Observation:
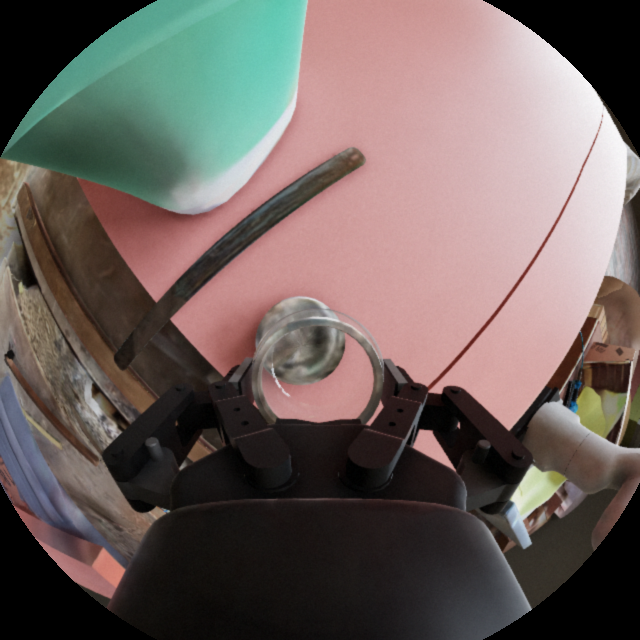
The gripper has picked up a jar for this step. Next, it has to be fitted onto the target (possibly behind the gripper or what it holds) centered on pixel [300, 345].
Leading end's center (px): (318, 362)
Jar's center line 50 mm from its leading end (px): (317, 379)
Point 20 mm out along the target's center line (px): (301, 353)
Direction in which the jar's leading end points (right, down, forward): [0.01, -0.02, 1.00]
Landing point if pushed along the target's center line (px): (317, 359)
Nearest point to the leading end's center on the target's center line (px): (300, 348)
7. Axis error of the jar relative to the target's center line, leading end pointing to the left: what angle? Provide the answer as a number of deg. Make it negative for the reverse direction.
-4
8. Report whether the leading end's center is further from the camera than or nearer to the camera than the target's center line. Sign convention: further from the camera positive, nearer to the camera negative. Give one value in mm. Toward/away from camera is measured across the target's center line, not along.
13.1
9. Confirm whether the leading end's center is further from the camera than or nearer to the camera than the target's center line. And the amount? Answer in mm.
Further, 13.1 mm
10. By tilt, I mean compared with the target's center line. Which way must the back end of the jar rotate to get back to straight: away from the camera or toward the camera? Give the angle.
Away from the camera, 10°
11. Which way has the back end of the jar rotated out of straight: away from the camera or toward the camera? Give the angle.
Toward the camera, 10°
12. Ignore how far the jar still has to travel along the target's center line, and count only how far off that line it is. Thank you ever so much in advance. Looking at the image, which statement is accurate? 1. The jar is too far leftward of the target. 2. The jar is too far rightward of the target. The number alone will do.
2
